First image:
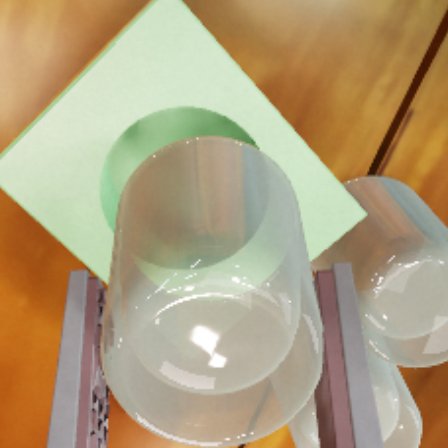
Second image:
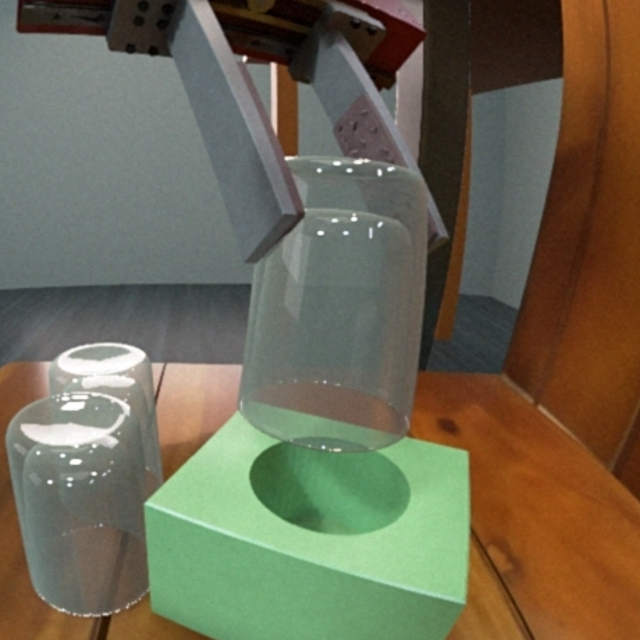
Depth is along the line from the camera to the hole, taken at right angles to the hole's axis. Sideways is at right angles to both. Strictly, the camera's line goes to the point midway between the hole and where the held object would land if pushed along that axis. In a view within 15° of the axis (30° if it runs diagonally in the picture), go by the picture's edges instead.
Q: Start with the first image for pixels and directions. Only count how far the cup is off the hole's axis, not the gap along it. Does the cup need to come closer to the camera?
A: Yes.
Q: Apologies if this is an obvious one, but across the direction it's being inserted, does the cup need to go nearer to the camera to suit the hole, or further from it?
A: nearer
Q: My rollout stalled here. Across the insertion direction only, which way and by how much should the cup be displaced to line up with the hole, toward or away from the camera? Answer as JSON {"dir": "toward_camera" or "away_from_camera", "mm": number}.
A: {"dir": "toward_camera", "mm": 2.7}
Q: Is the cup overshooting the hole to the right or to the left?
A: right
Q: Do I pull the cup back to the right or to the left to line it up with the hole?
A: left
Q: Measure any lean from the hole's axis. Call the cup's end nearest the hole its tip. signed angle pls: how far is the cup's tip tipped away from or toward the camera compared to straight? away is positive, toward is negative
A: -3°
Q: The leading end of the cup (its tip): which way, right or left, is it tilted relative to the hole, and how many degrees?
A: Right, 3°
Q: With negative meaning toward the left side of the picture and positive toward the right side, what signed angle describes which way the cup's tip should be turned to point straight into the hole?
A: -3°
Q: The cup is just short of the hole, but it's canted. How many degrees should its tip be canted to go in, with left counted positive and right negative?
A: +3°
